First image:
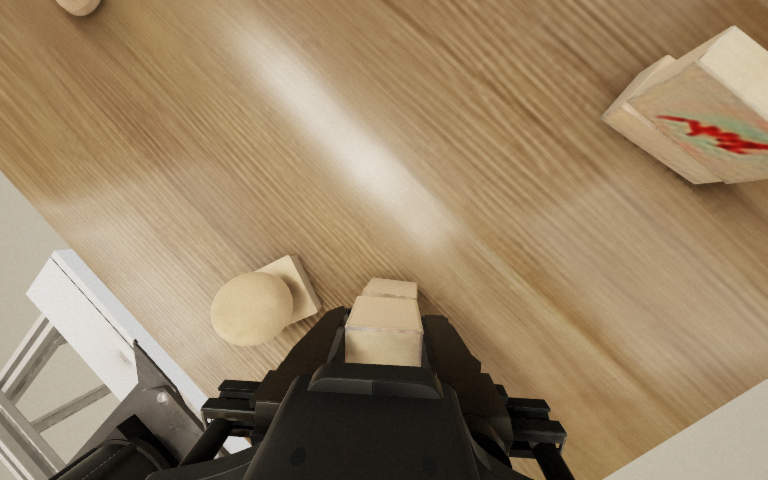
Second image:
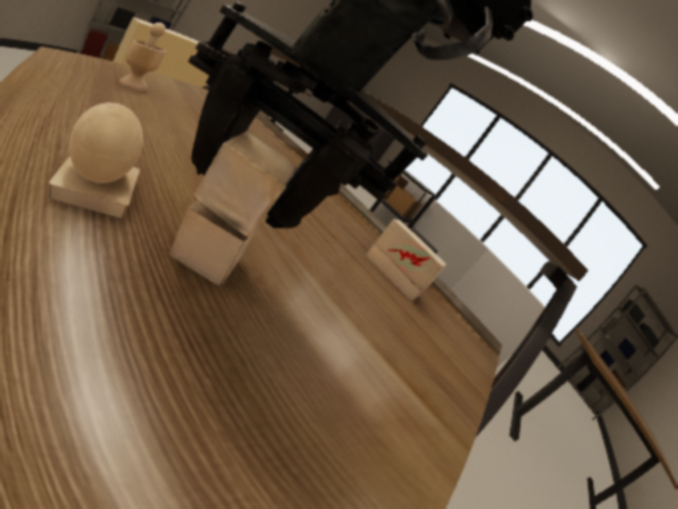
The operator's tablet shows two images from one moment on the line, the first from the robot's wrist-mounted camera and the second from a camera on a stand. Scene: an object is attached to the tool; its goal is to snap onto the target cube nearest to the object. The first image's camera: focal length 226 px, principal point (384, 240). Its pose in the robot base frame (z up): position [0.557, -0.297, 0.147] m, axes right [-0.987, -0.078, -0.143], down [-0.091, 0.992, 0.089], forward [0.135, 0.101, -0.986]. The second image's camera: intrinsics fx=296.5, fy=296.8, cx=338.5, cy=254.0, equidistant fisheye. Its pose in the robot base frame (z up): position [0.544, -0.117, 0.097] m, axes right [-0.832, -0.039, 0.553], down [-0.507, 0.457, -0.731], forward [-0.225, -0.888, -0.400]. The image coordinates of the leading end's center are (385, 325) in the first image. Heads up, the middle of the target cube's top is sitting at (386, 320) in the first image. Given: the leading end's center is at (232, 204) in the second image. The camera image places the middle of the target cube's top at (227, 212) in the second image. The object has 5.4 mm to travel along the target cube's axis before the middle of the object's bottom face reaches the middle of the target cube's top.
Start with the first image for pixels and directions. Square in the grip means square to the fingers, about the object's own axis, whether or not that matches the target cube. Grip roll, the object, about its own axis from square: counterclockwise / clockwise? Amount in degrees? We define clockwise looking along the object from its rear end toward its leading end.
1.7 degrees clockwise

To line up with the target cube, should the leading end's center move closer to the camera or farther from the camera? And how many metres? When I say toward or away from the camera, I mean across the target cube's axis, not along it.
0.0004 m closer

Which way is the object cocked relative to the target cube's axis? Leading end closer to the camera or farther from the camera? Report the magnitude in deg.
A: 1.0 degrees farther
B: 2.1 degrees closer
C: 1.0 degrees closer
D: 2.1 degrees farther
B

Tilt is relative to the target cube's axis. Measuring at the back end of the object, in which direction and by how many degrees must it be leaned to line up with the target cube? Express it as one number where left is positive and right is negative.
+6.2°

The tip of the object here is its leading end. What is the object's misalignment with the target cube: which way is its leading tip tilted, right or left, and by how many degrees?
Left, 6.2 degrees

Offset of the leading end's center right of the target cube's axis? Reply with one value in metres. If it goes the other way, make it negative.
0.0003

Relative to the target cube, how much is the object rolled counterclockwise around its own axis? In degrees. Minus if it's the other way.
1.0

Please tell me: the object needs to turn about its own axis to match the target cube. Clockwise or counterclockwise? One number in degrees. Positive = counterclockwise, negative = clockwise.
-1.0
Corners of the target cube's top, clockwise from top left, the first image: (361, 290), (417, 297), (412, 349), (357, 341)
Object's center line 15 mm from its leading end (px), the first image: (384, 342)
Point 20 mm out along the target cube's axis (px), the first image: (381, 339)
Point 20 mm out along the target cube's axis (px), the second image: (245, 177)
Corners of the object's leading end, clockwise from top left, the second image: (190, 196), (219, 175), (267, 211), (248, 238)
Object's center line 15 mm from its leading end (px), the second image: (247, 179)
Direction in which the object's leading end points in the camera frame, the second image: [-0.63, 0.65, 0.43]
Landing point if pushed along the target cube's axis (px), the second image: (227, 213)
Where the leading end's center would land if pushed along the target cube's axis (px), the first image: (387, 320)
